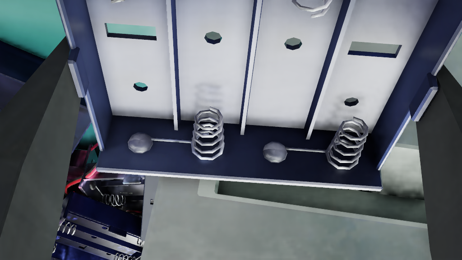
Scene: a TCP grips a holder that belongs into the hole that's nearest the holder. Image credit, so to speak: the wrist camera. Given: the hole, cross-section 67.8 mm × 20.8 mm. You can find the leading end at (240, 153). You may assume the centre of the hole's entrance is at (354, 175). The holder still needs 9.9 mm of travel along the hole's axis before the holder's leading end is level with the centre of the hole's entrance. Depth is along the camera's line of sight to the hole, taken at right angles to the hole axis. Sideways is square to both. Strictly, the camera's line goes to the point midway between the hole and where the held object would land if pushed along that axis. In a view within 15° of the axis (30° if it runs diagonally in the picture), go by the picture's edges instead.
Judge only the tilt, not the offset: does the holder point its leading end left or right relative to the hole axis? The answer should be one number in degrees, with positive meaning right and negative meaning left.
1
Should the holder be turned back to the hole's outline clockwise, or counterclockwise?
clockwise
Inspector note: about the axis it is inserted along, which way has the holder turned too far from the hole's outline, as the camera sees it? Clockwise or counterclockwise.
counterclockwise
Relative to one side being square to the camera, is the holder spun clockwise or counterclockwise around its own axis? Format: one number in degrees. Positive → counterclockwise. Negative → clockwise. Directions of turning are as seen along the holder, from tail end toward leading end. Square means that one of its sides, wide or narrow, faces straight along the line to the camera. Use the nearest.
4
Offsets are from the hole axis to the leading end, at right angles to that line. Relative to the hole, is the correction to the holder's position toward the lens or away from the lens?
Away from the lens
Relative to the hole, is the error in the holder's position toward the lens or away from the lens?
Toward the lens
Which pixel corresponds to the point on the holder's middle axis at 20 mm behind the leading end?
(248, 99)
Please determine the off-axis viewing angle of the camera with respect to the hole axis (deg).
33
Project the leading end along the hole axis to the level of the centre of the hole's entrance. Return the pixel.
(237, 174)
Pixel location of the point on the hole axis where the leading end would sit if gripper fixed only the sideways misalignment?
(366, 155)
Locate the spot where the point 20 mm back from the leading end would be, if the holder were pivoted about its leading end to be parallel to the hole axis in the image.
(248, 101)
